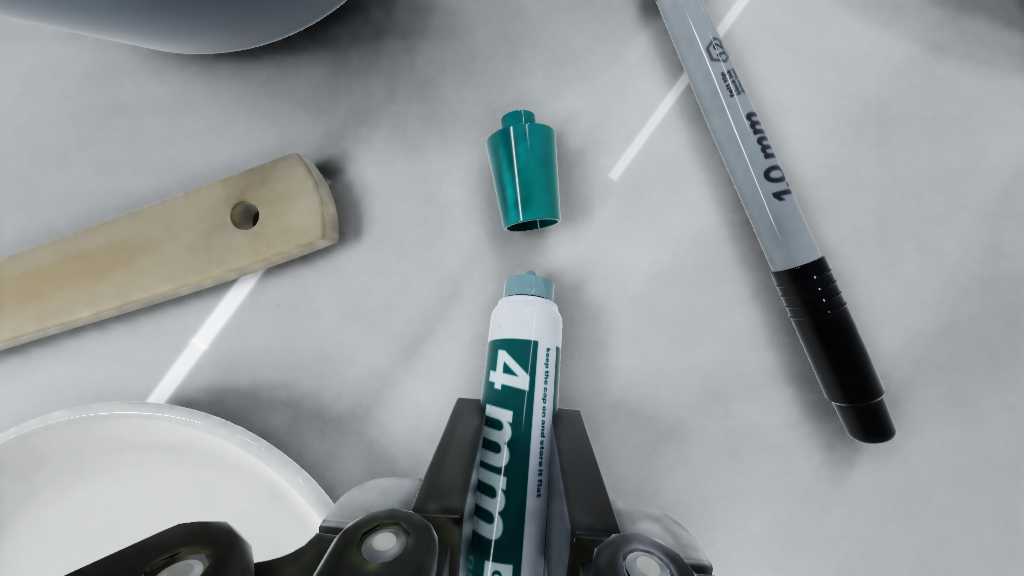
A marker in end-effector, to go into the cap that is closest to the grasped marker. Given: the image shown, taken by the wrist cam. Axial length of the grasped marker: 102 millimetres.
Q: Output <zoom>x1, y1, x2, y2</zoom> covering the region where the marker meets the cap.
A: <zoom>360, 180, 680, 500</zoom>
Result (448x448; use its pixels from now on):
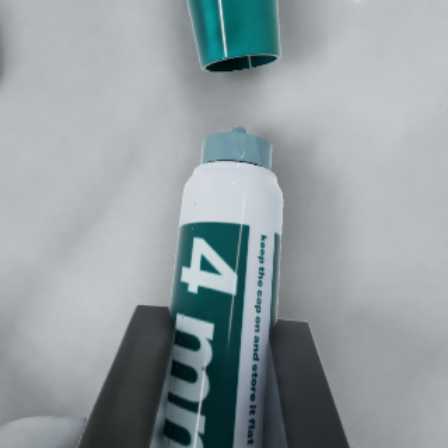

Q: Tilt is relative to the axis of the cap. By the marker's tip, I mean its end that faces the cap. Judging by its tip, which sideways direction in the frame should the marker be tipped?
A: Left

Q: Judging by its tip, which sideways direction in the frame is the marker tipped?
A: Right

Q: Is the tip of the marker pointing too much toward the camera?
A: No

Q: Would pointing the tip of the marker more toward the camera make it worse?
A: No

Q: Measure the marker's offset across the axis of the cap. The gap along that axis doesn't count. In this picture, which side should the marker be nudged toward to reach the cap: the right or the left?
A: It should be nudged toward the right.

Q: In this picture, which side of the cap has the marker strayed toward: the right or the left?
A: It has strayed toward the left.

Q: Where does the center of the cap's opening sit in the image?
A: (241,63)

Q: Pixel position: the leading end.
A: (239,126)

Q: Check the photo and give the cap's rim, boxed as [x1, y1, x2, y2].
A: [205, 54, 277, 71]

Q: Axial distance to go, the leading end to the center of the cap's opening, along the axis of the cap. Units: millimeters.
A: 11.4 mm

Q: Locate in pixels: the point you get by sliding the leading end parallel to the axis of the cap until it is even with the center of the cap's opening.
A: (230,65)

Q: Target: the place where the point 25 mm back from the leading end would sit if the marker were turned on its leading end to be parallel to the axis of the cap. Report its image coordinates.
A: (257,262)
